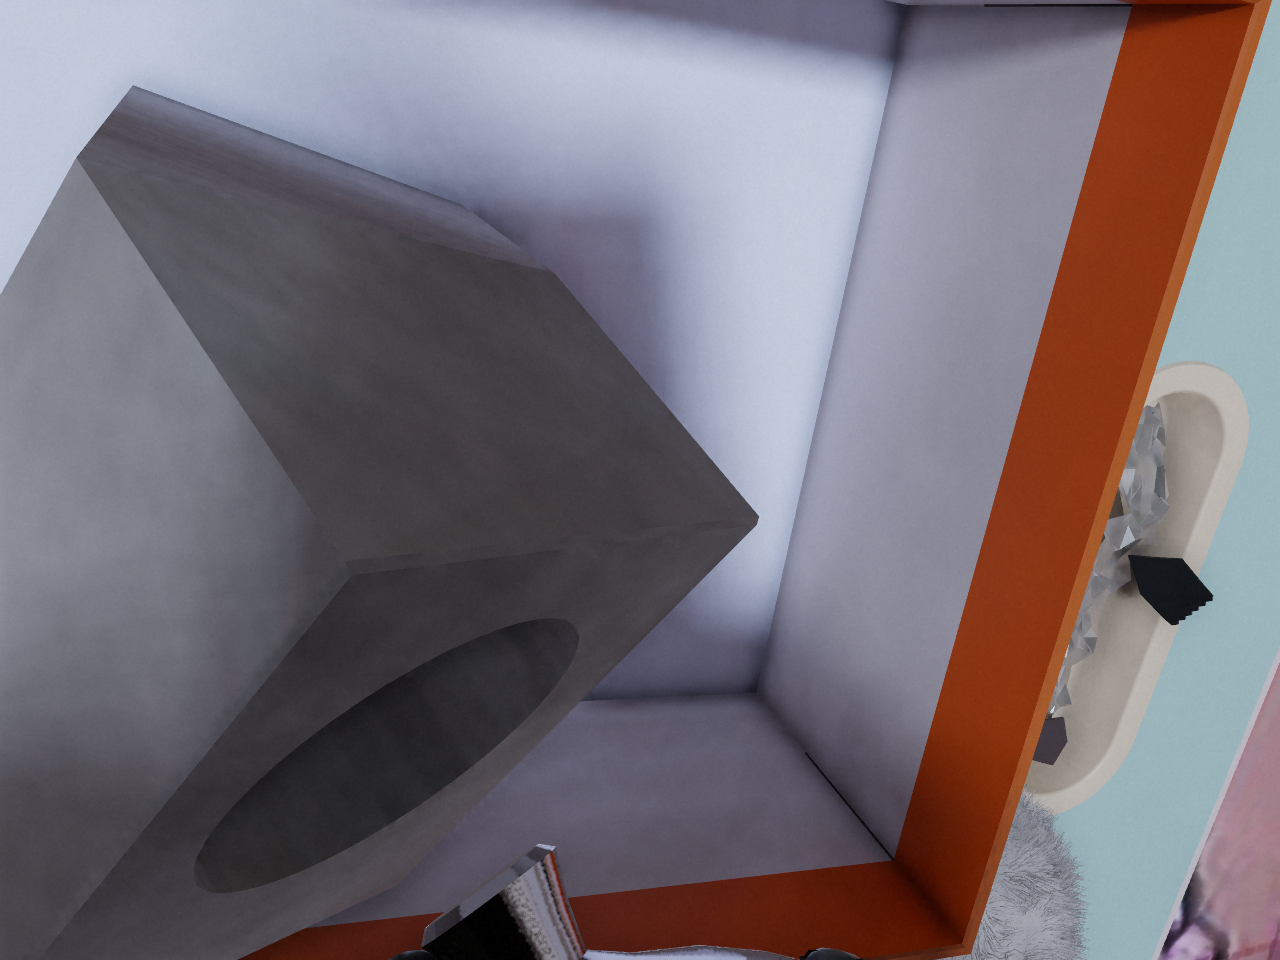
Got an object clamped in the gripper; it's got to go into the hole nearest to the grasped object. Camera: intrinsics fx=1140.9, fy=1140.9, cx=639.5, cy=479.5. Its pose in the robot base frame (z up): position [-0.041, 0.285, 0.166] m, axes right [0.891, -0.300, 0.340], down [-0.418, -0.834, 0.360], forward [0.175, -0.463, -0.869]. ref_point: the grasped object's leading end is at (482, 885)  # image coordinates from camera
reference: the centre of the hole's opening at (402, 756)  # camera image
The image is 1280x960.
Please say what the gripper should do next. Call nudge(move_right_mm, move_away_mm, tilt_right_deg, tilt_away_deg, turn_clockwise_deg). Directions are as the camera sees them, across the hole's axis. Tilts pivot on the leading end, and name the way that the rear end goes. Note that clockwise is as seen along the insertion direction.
nudge(0.1, -2.0, 0, -10, 0)

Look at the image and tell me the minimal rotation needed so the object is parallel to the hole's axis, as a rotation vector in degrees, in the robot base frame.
[-10, -1, 1]

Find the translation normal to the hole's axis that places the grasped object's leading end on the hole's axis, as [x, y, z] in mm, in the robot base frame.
[0.2, 1.6, 1.3]

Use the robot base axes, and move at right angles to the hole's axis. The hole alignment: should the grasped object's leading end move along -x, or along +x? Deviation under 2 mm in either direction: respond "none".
none

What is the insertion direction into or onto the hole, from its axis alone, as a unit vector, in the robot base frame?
[-0.16, 0.63, -0.76]

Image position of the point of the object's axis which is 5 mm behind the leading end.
(517, 938)

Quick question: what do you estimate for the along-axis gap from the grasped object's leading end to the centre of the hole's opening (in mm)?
12

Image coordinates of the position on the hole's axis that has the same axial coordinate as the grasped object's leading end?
(481, 881)

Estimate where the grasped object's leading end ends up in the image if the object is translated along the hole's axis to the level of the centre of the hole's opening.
(404, 763)
